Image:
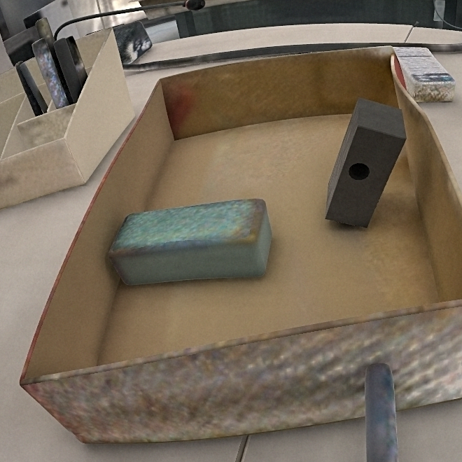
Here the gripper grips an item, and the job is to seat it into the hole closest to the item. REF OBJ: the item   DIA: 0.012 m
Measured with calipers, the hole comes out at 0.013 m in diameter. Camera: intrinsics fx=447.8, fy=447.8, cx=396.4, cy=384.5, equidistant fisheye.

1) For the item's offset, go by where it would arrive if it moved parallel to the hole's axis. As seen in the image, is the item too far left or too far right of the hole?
Too far right
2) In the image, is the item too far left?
No
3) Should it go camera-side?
Yes.
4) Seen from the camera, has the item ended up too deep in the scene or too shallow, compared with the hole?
Too deep
